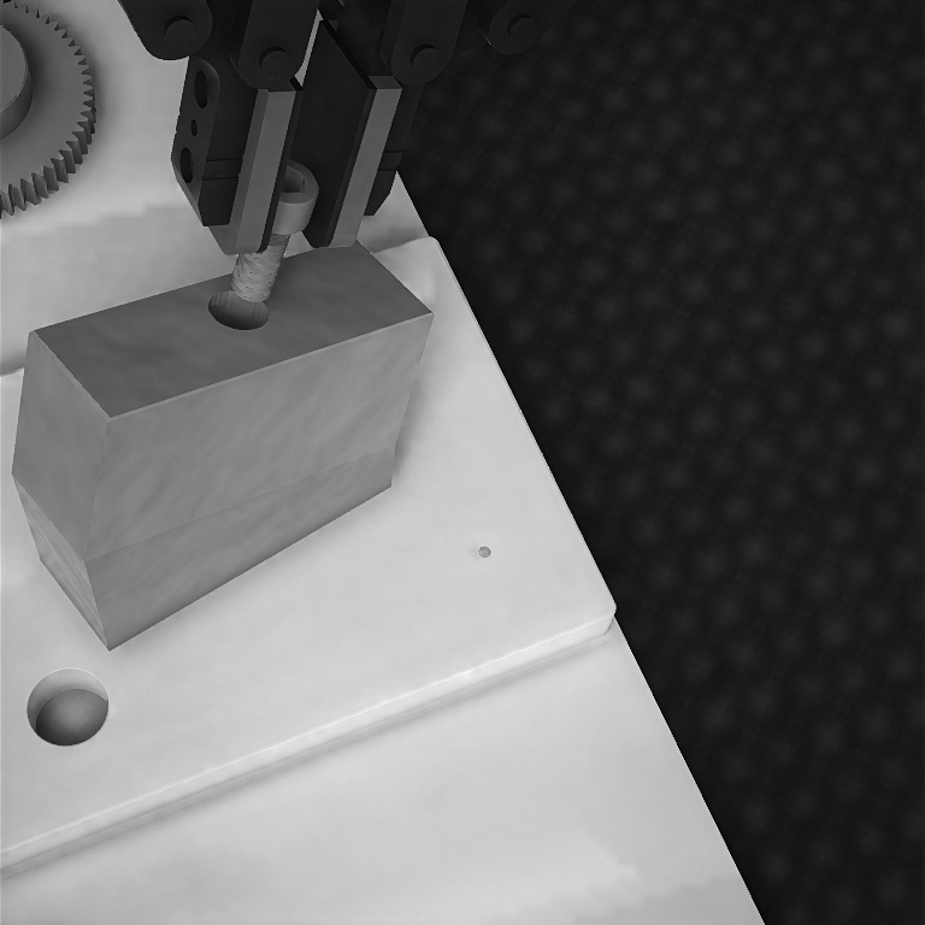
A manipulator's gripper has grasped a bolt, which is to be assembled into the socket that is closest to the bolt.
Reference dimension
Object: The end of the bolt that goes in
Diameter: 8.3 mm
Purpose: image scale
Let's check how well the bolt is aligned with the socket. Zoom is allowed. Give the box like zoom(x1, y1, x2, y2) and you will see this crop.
zoom(110, 150, 360, 400)
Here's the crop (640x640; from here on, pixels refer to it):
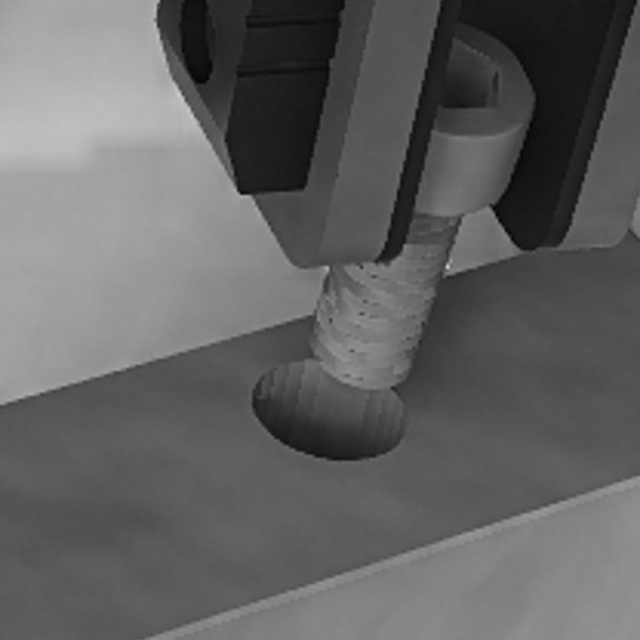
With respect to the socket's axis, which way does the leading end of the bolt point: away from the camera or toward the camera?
Away
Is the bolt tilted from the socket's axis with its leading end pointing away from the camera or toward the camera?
Away
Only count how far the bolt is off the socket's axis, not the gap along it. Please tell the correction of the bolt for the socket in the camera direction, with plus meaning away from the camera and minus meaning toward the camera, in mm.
-3.6 mm
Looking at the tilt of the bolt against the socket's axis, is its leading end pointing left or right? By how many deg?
Left, 4 degrees
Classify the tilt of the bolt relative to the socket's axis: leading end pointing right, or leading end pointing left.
Left
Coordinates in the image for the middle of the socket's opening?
[330, 409]
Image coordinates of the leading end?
[359, 350]
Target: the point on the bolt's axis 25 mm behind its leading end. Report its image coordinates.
[439, 108]
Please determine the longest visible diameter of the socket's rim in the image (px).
158 px
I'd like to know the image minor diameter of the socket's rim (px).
96 px
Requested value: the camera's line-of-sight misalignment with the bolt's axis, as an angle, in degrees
47 degrees
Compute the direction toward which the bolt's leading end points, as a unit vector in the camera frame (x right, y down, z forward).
[-0.31, 0.63, 0.71]
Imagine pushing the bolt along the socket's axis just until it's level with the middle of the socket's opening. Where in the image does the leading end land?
[351, 385]
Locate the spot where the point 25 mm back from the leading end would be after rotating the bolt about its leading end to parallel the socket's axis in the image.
[418, 81]
